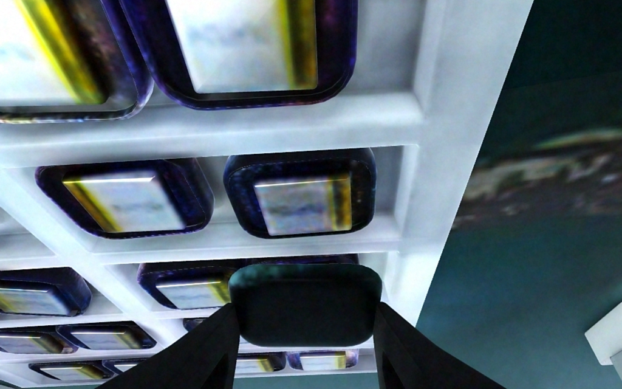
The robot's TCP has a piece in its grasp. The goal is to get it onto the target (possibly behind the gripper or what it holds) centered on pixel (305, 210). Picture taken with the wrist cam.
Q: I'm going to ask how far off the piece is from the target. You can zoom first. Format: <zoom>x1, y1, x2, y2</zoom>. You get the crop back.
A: <zoom>170, 99, 460, 389</zoom>
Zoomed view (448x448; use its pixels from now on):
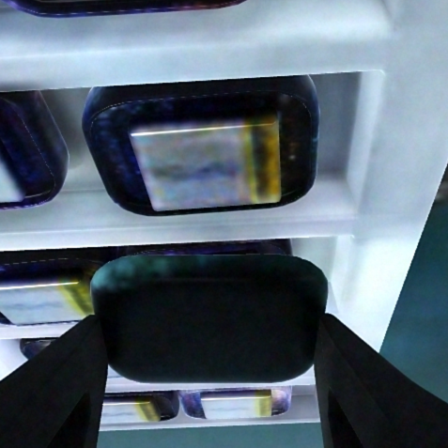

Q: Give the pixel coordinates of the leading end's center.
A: (210, 320)

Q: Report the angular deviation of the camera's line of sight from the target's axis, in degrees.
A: 51°

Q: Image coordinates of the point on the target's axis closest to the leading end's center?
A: (211, 273)

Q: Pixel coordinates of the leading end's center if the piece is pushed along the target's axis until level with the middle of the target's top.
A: (209, 224)

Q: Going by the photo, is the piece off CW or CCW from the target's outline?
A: It's off 6° CW.

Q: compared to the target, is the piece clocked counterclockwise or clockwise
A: clockwise

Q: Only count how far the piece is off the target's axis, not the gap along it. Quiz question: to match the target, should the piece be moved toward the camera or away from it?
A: Toward it

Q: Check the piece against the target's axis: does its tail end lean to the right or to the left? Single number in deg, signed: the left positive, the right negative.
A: 1

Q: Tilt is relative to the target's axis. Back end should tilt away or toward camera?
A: away

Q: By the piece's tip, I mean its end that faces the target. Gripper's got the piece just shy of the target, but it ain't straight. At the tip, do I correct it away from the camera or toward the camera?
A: Toward

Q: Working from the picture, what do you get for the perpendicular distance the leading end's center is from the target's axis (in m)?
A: 0.0192 m
